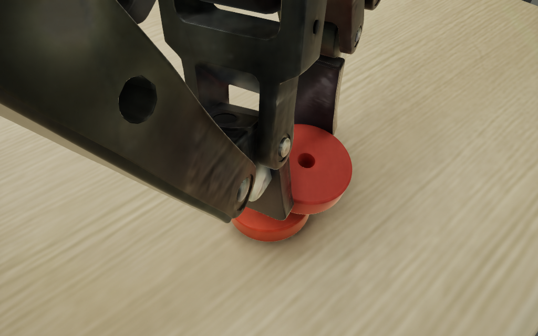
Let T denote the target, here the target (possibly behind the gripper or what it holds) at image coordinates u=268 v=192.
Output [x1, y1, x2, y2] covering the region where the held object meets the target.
[180, 96, 420, 336]
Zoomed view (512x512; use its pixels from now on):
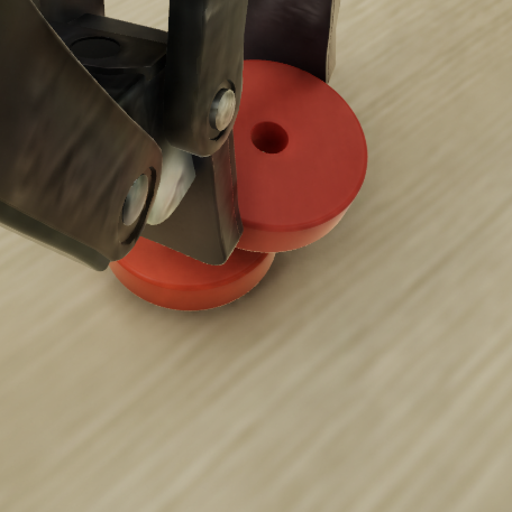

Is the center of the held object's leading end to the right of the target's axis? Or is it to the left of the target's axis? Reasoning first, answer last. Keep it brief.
Bottom at (258, 165), target at (189, 206)
Gap along the axis ≈ 10.3 mm
Pushed straight on, it lands at (254, 197)
Its miss has a component of 64.5 px to the right
Scale that way ≈ 5.04 px/mm
Offset = 64.5 / 5.04 = 12.8 mm
=> right

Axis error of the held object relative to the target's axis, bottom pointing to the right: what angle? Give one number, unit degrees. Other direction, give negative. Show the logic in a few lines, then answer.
Bottom at (258, 165)
10 mm back along its center line: (270, 136)
If it were straight, that would be at (261, 131)
The difference has a component of 8.3 px to the right
At about 5.66 px/mm, that's 8.3 / 5.66 = 1.5 mm
Its top leans asin(1.5 / 10) = 9° that way, so its bottom points to the left
=> -9

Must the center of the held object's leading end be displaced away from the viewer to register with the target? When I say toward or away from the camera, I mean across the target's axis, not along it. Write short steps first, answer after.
Bottom at (258, 165), target at (189, 206)
Gap along the axis ≈ 10.3 mm
Pushed straight on, it lands at (254, 197)
Its miss has a component of 12.4 px away from the viewer
Scale that way ≈ 4.13 px/mm
Offset = 12.4 / 4.13 = 3.0 mm
=> no

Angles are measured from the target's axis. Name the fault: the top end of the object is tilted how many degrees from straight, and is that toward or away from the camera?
6 degrees toward the camera

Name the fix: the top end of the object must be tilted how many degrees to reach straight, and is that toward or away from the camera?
6 degrees away from the camera
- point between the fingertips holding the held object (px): (231, 150)
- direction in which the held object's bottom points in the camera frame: [-0.13, 0.53, 0.84]
